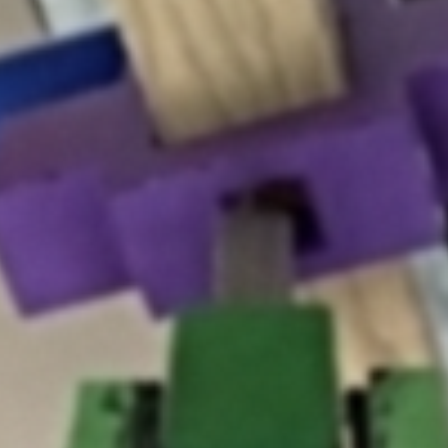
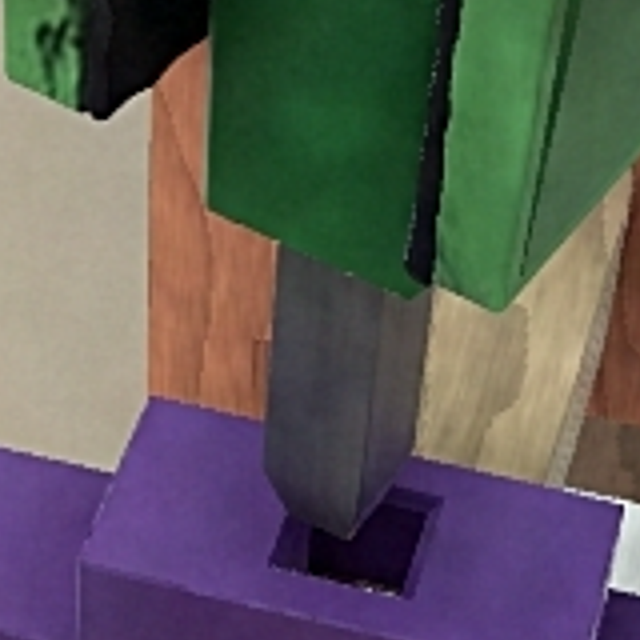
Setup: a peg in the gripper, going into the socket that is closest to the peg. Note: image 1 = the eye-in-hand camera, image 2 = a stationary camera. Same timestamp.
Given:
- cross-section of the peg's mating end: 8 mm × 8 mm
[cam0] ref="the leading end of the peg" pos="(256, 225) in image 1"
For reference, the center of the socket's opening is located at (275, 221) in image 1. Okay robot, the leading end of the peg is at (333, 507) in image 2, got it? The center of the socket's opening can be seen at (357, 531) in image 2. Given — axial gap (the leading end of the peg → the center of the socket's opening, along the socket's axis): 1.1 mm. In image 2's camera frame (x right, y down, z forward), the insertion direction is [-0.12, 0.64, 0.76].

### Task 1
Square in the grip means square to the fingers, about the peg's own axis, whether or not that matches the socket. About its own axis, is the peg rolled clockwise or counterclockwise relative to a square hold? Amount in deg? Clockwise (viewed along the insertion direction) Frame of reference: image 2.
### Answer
counterclockwise, 1°
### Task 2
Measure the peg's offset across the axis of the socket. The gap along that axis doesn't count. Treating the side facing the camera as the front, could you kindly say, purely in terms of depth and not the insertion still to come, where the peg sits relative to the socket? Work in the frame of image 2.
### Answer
Behind it
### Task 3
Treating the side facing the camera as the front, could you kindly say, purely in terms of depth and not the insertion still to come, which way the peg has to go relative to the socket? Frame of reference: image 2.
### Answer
Toward the front
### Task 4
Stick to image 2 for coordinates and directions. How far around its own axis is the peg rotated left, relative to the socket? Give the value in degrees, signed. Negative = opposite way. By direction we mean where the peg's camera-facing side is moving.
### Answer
16
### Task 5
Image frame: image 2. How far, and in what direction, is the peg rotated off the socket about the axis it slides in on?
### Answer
16 degrees clockwise
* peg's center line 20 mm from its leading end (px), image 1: (255, 321)
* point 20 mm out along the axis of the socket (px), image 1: (275, 316)
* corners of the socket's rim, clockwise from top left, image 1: (223, 197), (302, 175), (326, 244), (248, 265)
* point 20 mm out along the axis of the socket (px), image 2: (377, 322)
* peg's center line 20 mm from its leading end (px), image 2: (354, 296)
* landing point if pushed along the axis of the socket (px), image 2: (332, 518)
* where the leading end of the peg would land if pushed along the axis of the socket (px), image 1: (256, 220)
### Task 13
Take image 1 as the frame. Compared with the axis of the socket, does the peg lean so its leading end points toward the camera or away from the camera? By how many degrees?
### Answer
0°
